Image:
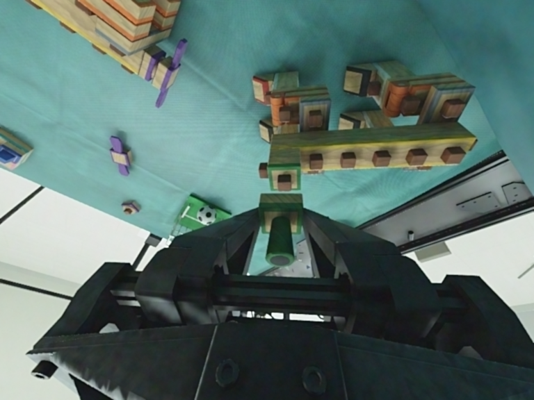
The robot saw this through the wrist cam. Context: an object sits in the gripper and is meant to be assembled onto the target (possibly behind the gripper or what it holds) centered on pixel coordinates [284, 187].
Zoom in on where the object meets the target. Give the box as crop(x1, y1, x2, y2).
crop(210, 130, 350, 270)
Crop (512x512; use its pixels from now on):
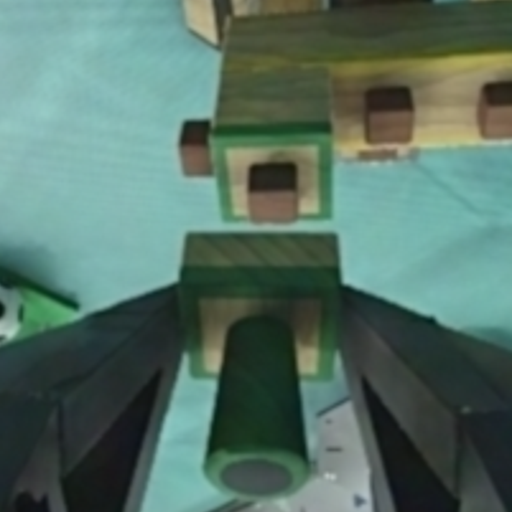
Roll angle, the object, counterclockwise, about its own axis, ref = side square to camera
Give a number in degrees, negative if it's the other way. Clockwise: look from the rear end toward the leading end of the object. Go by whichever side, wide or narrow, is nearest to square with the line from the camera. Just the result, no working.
2
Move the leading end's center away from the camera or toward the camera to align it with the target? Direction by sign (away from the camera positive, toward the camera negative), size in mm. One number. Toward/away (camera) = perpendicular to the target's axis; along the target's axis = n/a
10.5
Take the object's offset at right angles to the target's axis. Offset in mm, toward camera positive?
10.5 mm
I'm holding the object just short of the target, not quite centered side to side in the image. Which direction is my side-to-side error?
Leftward.
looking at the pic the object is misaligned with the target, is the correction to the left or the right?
to the right
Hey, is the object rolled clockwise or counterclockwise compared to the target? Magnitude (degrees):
Clockwise, 3 degrees
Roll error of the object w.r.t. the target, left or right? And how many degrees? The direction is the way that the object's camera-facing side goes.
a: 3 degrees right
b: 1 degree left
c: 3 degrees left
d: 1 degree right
a
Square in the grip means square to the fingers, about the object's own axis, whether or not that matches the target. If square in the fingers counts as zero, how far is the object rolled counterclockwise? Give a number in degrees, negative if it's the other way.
0
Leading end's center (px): (261, 281)
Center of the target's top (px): (272, 210)
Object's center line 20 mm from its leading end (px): (259, 354)
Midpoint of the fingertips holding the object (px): (261, 294)
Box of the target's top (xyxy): [245, 190, 298, 228]
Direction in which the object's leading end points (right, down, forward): [0.07, -0.71, 0.71]
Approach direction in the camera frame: [0.09, -0.72, 0.69]
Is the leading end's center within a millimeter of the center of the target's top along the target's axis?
No
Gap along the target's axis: 34.4 mm
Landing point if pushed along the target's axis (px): (267, 178)
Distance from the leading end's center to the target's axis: 10.7 mm
